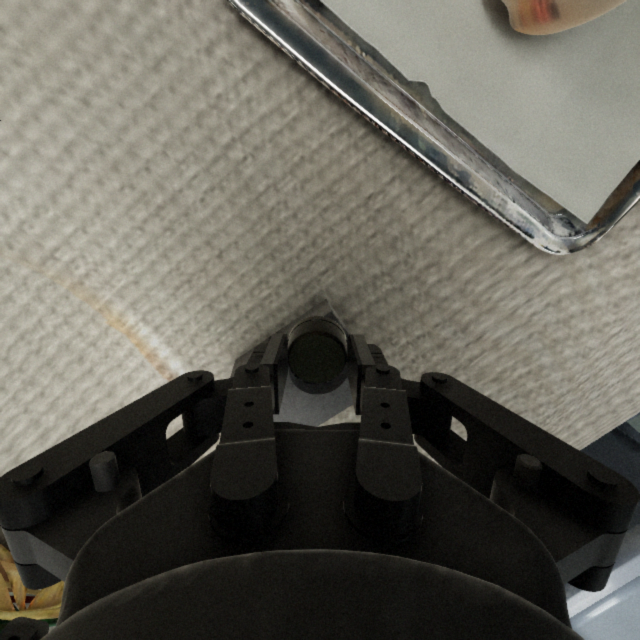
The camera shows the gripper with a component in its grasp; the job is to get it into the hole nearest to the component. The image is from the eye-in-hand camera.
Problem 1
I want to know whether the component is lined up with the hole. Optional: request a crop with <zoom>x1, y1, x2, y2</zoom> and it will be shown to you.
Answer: <zoom>200, 220, 400, 420</zoom>
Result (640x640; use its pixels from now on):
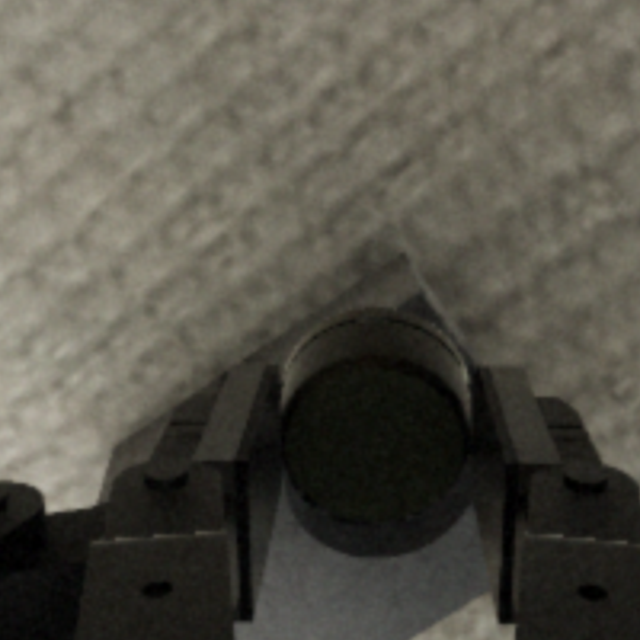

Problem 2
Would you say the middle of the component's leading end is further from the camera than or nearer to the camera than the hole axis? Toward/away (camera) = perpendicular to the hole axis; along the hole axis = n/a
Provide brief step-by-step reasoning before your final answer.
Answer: Leading end at (376,389), hole at (381,473)
Gap along the axis ≈ 5.3 mm
Pushed straight in, it lands at (372,377)
Its miss has a component of 95.5 px nearer to the camera
Scale that way ≈ 5.03 px/mm
Offset = 95.5 / 5.03 = 19.0 mm
Final answer: Nearer

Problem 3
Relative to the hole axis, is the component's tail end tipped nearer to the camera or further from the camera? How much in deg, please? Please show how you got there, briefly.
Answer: If it were straight, the component would be seen about 24° from end-on
It's seen about 29° from end-on
Its tail end leans 29 - 24 = 5° further from the camera, so its leading end points nearer to the camera
Final answer: Further, 5 deg

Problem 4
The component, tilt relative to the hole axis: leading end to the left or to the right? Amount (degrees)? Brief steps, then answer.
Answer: Leading end at (376,389)
10 mm back along its center line: (375,419)
If it were straight, that would be at (382,414)
The difference has a component of 8.2 px to the left
At about 6.17 px/mm, that's 8.2 / 6.17 = 1.3 mm
Its tail end leans asin(1.3 / 10) = 7° that way, so its leading end points to the right
Final answer: Right, 7 deg

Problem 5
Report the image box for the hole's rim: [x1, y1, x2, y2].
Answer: [283, 383, 478, 557]

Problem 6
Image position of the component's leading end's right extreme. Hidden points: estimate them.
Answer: (467,373)

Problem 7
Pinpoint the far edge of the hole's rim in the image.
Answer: (401,555)

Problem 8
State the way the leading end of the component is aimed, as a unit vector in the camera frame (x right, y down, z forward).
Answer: [0.01, -0.43, 0.90]
